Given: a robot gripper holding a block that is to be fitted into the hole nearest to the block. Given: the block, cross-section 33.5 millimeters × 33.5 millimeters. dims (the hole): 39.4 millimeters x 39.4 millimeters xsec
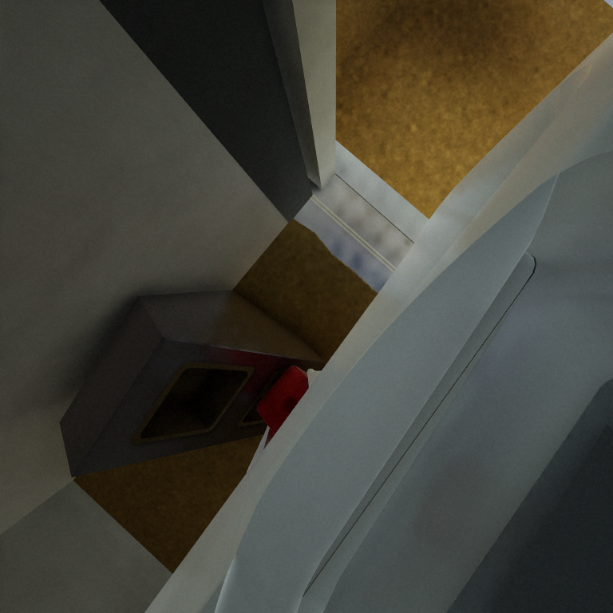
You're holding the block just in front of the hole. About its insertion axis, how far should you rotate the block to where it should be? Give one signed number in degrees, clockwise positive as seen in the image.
-13°

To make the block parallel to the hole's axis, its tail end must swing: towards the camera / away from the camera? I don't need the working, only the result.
away

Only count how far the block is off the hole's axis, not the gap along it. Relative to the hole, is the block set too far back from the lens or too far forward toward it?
Too far forward toward the lens, 12 mm.

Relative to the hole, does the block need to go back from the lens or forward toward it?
Back from the lens, 12 mm.

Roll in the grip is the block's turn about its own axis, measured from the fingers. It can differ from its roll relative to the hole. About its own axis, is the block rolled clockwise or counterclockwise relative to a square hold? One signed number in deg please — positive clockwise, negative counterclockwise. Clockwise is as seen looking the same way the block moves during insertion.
6
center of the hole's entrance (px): x=277, y=397
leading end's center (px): x=285, y=390
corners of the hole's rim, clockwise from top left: x=277, y=373, x=309, y=375, x=278, y=417, x=240, y=423
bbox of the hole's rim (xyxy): [240, 373, 309, 423]
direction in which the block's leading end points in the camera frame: [-0.64, -0.50, 0.59]
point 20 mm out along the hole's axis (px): x=296, y=420
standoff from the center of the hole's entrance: 5 mm
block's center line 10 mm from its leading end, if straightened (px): x=295, y=401
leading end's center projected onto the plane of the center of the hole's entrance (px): x=280, y=384
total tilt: 4°
